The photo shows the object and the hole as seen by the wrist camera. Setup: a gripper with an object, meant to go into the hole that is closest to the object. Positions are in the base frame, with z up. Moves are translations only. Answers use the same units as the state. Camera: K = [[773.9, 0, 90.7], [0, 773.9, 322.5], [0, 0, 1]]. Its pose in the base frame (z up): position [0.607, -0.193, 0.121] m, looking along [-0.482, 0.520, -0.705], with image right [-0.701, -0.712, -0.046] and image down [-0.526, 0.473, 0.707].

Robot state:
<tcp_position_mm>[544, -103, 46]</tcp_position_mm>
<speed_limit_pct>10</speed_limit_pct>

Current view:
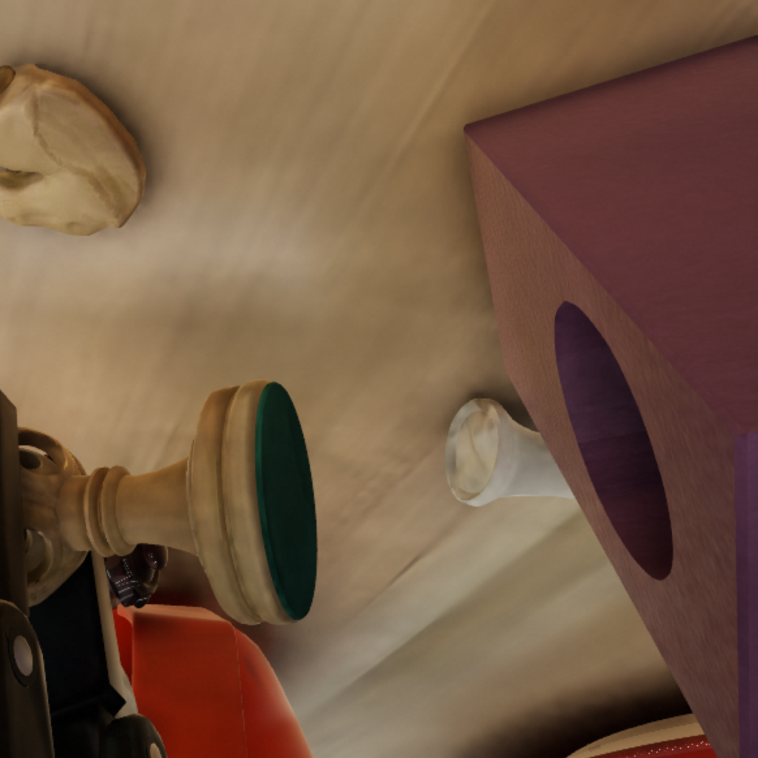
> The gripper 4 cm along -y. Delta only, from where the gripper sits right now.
[0, -40, 0]
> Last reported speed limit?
10%
